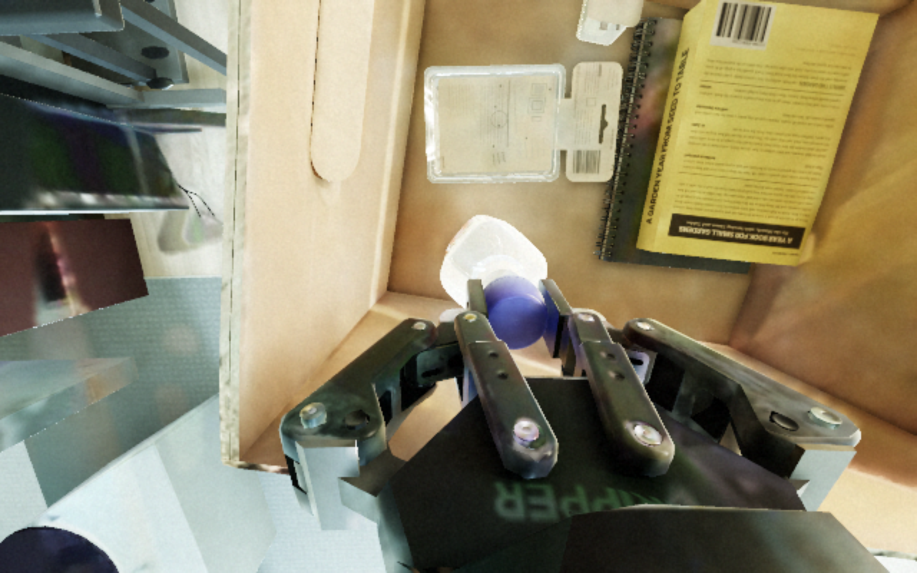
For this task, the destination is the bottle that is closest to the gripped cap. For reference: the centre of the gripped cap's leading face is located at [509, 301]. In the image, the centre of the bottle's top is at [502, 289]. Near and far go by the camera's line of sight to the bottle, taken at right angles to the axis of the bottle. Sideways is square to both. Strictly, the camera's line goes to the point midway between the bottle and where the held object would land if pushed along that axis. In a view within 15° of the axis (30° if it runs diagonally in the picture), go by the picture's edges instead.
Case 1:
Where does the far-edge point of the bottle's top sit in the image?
[512, 308]

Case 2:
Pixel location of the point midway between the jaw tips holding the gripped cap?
[508, 296]

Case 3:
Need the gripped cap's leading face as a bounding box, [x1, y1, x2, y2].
[479, 273, 538, 328]

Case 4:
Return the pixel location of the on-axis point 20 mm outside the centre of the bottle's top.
[507, 299]

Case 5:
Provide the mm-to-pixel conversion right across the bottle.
1.9

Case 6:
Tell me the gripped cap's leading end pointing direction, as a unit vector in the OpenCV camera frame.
[-0.01, -0.38, 0.92]

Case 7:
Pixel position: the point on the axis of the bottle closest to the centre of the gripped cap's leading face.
[507, 298]

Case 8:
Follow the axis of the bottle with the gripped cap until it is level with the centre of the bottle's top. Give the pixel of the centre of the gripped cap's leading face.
[504, 292]

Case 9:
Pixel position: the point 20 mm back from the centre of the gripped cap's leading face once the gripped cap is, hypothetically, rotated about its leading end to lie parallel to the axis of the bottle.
[515, 314]

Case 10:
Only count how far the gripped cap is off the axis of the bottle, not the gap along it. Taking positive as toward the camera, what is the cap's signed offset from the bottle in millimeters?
-1.7 mm

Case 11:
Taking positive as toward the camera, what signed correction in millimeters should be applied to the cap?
+1.7 mm

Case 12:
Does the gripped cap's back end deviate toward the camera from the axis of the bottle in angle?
No

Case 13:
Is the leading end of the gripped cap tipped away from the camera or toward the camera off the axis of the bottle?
Toward
